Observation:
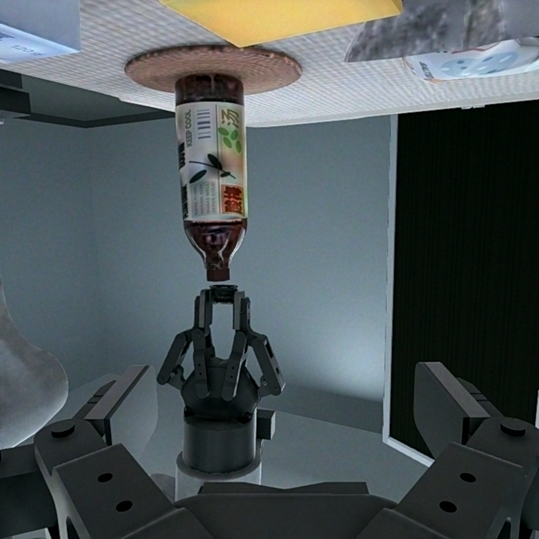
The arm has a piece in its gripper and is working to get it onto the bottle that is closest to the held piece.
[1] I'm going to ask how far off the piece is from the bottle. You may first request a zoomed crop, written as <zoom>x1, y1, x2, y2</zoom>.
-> <zoom>160, 220, 260, 320</zoom>
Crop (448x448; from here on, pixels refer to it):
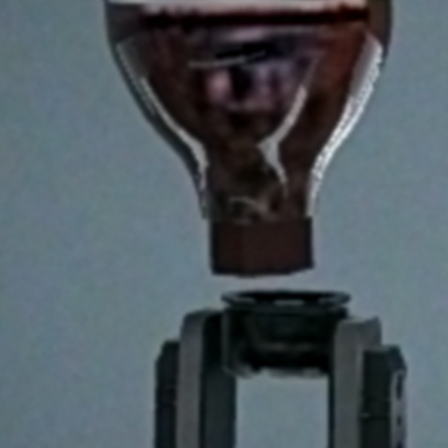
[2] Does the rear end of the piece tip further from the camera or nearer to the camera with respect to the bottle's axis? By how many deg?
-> Nearer, 6°
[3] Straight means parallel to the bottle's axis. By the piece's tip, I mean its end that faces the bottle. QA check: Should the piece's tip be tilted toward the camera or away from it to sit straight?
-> The tip should be tilted 6° toward the camera.
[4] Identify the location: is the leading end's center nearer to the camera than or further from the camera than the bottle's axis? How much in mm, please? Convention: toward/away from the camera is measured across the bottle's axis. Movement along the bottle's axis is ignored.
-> Hard to tell from this view: somewhere between 7.0 mm further and 23.0 mm further. A closer look or another angle would help.
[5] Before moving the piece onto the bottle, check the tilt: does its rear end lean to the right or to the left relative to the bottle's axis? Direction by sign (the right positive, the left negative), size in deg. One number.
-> -3
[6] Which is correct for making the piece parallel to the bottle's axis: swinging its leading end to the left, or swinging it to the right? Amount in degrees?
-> Left, 3°
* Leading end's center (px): (286, 295)
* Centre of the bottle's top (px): (261, 267)
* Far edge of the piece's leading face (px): (285, 288)
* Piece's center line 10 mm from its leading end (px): (285, 338)
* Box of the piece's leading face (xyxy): [220, 288, 350, 302]
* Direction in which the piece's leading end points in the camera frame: [0.02, -1.00, -0.07]
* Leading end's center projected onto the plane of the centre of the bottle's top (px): (284, 255)
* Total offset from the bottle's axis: 14.7 mm
